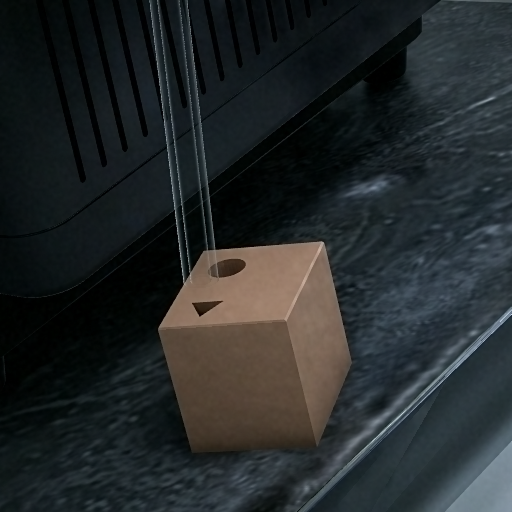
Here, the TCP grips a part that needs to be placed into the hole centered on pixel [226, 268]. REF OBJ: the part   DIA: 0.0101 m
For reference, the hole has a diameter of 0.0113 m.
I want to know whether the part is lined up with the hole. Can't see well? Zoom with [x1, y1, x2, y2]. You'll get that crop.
[100, 160, 290, 350]
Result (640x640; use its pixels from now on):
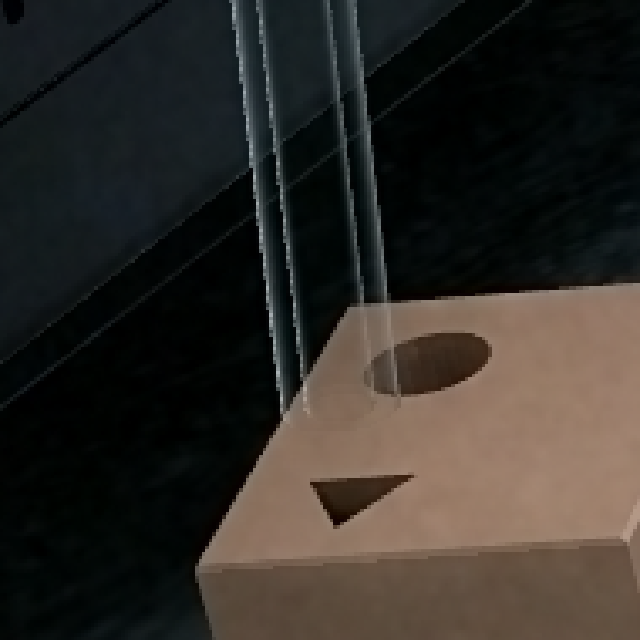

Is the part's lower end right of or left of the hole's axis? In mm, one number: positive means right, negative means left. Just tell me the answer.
-8

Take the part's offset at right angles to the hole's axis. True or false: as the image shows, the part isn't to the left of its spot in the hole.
False

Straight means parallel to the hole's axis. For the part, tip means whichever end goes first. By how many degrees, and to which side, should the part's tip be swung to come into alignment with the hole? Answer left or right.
7 degrees, right

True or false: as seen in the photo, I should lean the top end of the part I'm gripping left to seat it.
True

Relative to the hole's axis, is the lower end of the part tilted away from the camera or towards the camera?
towards

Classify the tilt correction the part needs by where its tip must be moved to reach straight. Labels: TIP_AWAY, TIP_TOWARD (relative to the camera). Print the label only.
TIP_AWAY

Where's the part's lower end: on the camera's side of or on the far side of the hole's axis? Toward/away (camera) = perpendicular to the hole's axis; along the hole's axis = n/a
camera's side

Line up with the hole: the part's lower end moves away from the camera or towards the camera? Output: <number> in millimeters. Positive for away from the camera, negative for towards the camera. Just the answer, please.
6

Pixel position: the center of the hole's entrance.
(427, 364)

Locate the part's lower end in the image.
(340, 408)

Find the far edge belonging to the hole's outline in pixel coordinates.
(419, 336)

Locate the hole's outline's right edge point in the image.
(491, 347)

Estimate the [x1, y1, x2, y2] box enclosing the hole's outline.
[363, 332, 491, 396]

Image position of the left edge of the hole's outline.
(363, 380)

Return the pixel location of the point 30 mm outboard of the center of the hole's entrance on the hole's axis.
(347, 51)

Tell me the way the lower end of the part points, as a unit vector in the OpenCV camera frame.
[0.10, 0.92, 0.39]

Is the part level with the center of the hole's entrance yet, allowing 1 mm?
yes

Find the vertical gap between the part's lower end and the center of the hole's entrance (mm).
1

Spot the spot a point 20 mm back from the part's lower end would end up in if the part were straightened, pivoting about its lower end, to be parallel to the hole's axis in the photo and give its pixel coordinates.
(286, 200)

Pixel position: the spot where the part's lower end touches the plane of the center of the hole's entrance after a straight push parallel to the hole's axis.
(343, 416)
